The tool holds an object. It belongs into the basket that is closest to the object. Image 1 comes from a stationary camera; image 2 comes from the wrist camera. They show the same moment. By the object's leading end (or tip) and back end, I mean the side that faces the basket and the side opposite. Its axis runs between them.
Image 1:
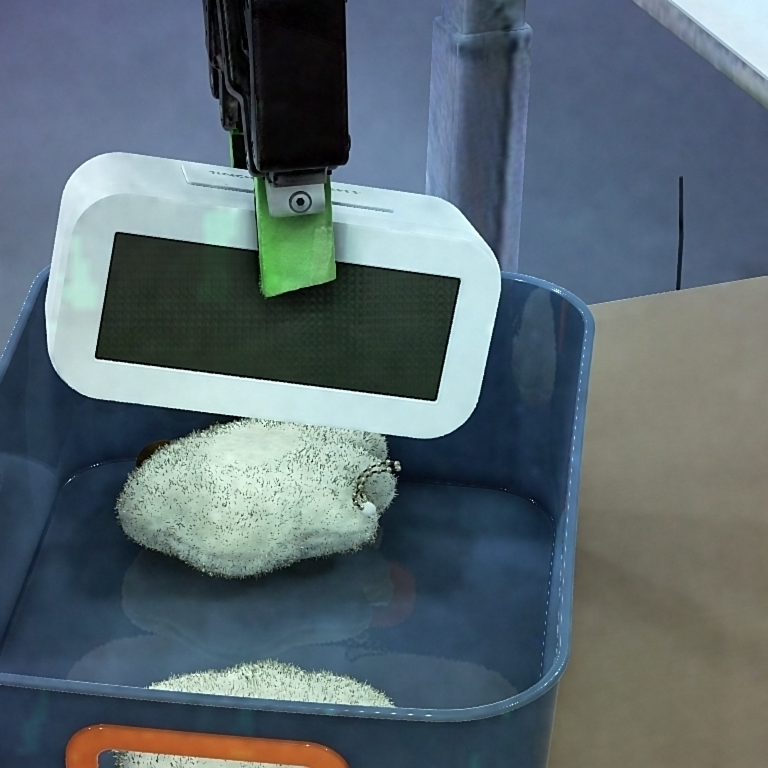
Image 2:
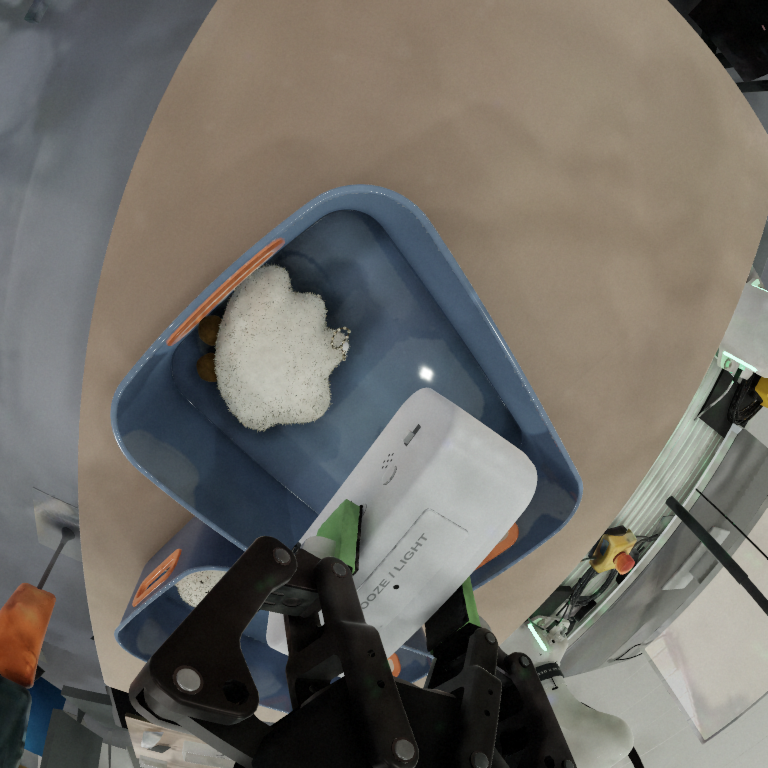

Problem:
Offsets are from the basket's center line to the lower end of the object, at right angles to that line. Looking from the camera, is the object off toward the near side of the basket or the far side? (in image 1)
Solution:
Far side
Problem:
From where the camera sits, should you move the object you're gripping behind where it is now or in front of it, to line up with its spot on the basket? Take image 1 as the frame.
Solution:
In front
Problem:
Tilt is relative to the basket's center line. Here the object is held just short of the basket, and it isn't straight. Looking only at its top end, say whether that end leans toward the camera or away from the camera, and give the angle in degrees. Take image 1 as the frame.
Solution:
Away from the camera, 11°
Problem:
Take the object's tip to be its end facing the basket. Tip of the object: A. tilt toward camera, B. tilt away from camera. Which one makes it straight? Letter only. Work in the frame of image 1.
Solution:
B
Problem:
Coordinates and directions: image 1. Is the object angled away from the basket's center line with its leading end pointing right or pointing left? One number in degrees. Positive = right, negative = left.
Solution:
-9
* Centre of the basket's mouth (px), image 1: (273, 460)
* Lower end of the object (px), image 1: (250, 399)
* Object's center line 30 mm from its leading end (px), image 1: (266, 310)
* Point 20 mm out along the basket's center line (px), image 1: (274, 406)
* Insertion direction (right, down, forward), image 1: [-0.03, 0.88, 0.48]
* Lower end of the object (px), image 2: (375, 507)
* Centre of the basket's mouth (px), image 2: (383, 479)
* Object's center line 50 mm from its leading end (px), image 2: (391, 558)
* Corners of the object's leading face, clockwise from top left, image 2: (407, 396), (472, 444), (349, 594), (282, 560)
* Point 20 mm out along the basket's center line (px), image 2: (390, 501)
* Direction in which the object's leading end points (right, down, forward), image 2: [-0.15, -0.16, 0.98]
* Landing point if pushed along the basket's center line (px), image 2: (369, 484)
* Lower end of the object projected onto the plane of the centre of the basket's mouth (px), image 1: (250, 454)
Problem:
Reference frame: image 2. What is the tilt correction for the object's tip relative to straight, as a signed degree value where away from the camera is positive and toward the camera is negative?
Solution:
-14°
